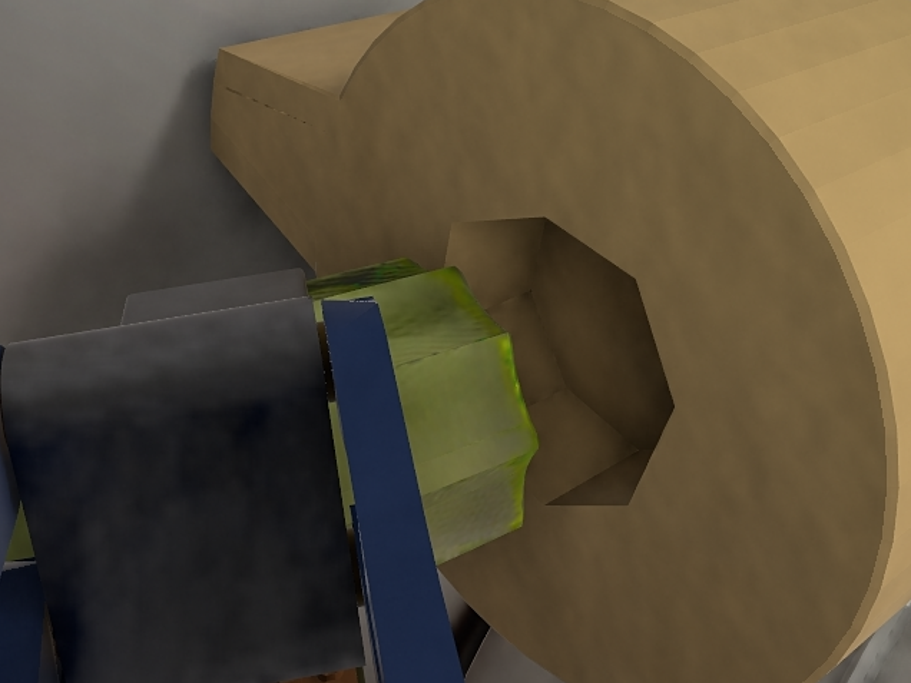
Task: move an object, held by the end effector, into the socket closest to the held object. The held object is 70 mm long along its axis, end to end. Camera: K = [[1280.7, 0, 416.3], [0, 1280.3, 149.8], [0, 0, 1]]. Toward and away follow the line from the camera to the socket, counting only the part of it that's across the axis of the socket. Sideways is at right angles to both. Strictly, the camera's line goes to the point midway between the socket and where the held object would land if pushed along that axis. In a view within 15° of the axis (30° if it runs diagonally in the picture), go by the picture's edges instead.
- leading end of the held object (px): (471, 383)
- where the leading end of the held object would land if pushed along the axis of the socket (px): (500, 369)
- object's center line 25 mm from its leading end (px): (296, 442)
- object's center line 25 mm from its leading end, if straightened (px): (322, 453)
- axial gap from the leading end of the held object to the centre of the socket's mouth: 5.6 mm
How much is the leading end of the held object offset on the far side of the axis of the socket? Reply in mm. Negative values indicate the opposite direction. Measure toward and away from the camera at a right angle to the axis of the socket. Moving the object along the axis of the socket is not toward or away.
8.7
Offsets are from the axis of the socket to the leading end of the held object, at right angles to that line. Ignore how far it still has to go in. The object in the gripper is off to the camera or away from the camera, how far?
Away from the camera, 8.7 mm.
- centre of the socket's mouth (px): (541, 358)
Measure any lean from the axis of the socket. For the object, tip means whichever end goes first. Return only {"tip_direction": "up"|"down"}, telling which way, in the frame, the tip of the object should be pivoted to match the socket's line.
{"tip_direction": "up"}
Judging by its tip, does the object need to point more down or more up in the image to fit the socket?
up
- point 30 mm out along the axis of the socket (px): (364, 442)
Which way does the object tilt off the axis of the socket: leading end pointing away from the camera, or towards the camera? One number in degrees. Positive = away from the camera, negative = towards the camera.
-16
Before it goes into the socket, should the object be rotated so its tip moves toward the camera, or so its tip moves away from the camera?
It should be rotated so its tip moves away from the camera.
